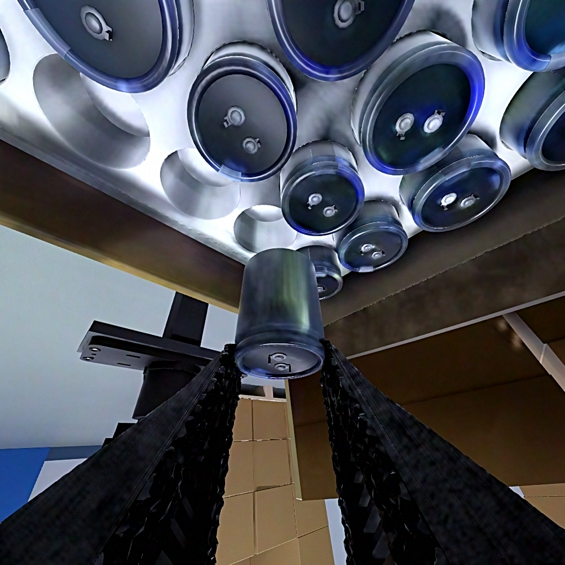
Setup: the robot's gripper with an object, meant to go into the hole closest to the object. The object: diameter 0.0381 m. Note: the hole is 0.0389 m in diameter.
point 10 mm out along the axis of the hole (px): (264, 243)
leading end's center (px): (279, 273)
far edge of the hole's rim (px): (265, 254)
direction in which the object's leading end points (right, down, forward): [-0.01, -0.76, 0.65]

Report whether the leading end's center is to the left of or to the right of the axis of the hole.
right

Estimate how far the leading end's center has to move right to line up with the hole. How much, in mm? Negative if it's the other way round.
-8.5
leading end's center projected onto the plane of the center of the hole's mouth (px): (279, 232)

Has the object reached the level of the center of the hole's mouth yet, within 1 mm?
no
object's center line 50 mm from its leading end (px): (280, 364)
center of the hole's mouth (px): (265, 232)
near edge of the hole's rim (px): (264, 205)
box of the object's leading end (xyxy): [244, 246, 314, 294]

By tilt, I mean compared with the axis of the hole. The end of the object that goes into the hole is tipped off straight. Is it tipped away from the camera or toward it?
away

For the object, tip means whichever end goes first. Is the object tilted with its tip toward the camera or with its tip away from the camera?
It's tilted 5° with its tip away from the camera.
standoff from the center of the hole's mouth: 32.3 mm
